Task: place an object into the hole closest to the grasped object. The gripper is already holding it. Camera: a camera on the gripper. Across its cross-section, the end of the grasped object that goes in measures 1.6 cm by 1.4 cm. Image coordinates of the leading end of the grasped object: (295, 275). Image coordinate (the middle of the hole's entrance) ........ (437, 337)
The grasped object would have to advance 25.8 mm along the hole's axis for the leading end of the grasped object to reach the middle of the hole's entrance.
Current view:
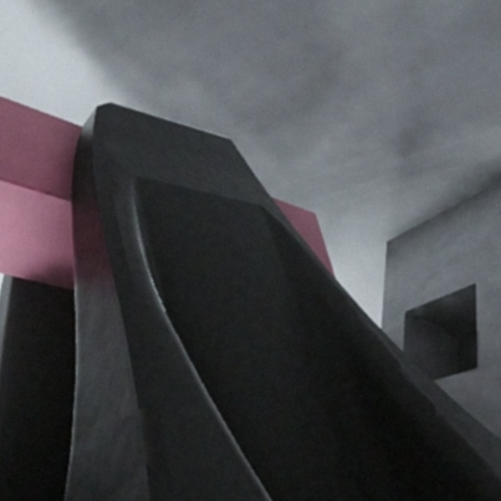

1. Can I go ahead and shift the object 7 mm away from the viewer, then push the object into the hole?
No. That move goes the wrong way. Swing the object's rear end 6° toward the top of the picture and 10° away from the viewer, pivoting on its leading end. Twist it 18° clockwise, as seen from its rear end. Move the object 7 mm toward the viewer. Then push it straight in.

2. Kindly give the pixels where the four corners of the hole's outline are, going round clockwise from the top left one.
(404, 311), (476, 282), (477, 368), (401, 389)

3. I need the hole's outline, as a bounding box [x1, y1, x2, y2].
[401, 282, 477, 389]

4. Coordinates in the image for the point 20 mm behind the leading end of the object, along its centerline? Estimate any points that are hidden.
(189, 243)

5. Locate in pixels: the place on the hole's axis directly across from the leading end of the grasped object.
(314, 280)

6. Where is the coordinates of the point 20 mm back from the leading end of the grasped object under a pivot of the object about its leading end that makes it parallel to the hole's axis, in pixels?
(187, 225)
